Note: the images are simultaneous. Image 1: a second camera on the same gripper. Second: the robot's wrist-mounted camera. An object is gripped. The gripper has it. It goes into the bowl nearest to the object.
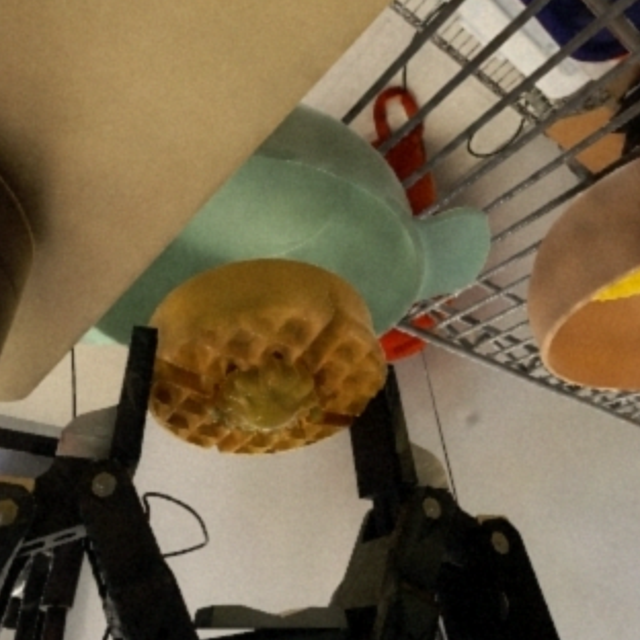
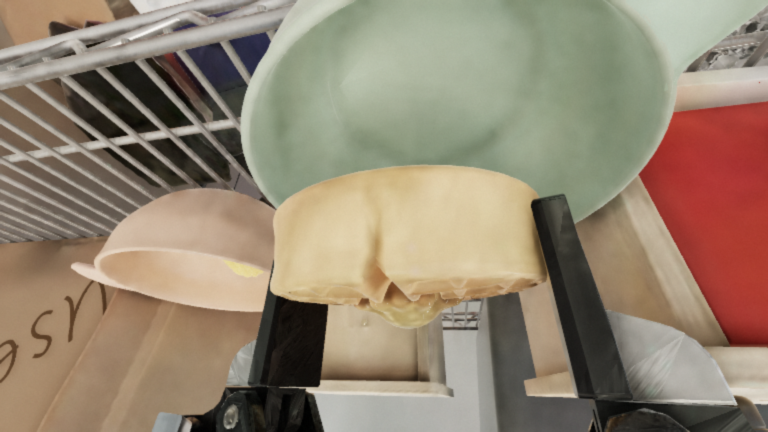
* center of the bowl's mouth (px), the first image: [238, 295]
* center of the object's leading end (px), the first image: [259, 340]
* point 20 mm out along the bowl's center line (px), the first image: [235, 348]
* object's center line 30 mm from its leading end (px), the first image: [271, 419]
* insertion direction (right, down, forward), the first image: [0.02, -0.81, 0.59]
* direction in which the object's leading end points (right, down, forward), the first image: [-0.09, -0.66, 0.75]
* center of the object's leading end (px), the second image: [403, 218]
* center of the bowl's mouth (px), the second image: [435, 186]
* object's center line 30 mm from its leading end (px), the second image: [409, 323]
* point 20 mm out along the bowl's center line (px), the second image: [439, 241]
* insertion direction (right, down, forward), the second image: [0.02, -0.85, 0.53]
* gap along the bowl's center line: 12.5 mm
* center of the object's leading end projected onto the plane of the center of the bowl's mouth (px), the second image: [402, 185]
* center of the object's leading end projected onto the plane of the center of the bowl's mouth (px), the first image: [259, 308]
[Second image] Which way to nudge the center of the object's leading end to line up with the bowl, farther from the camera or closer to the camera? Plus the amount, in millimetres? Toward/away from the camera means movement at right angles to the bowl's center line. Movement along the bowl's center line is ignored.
farther, 1.7 mm
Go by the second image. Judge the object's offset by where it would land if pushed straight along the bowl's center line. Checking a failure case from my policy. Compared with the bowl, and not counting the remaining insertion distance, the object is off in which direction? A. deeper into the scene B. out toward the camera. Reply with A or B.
B
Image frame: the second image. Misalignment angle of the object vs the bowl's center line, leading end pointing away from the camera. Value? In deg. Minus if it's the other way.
-14
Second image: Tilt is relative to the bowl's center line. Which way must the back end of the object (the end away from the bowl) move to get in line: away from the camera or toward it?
Toward it
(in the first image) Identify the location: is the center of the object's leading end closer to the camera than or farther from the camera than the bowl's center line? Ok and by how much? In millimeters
farther, 7.5 mm
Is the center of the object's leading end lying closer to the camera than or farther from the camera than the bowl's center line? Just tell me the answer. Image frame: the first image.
farther
